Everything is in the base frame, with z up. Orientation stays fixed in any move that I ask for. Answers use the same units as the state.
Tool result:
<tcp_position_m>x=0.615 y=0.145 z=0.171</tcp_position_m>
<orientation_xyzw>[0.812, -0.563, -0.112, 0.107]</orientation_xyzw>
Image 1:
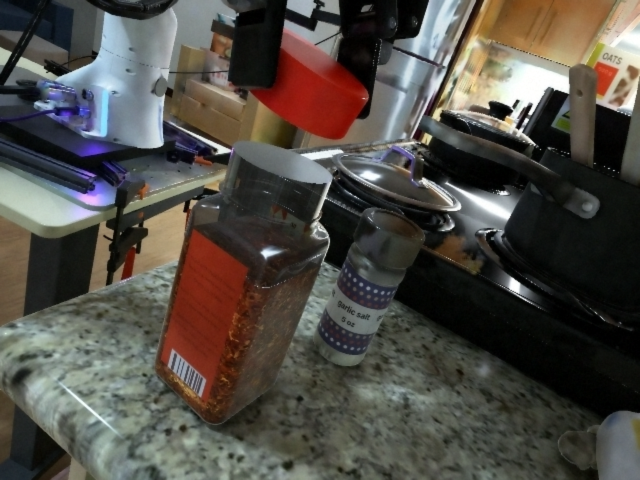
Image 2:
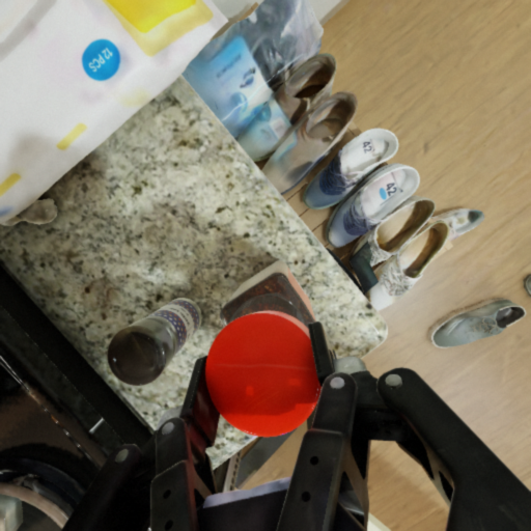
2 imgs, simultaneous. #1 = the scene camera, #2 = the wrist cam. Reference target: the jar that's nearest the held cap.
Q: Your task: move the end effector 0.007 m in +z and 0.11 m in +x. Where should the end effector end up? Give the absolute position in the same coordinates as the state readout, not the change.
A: x=0.725 y=0.145 z=0.178

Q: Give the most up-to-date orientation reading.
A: [0.812, -0.563, -0.112, 0.107]
